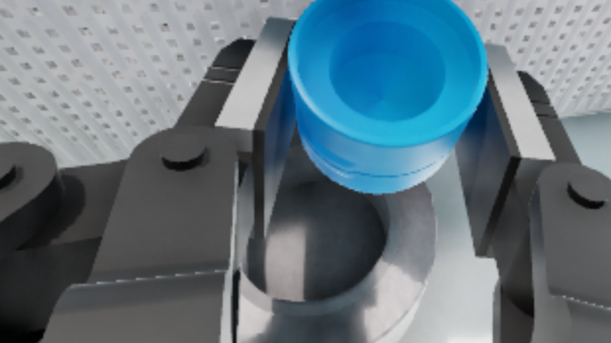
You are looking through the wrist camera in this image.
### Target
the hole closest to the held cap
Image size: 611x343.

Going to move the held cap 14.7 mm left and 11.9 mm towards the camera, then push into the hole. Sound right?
No. Tilt the held cap's rear end 2° left and 7° away from the camera, pivoting on its bottom. Then make that move, and guide it straight in.
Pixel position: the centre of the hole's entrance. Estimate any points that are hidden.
(313, 220)
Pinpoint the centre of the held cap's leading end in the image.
(378, 118)
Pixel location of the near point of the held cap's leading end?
(383, 196)
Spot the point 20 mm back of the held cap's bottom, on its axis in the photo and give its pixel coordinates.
(388, 66)
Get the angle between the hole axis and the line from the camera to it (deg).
23°
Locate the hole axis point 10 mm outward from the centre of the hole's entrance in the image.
(310, 201)
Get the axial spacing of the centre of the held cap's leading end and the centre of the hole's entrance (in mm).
22.1 mm
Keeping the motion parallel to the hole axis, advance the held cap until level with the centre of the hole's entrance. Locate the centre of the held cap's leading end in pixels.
(375, 169)
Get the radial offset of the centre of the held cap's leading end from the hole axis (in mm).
18.9 mm
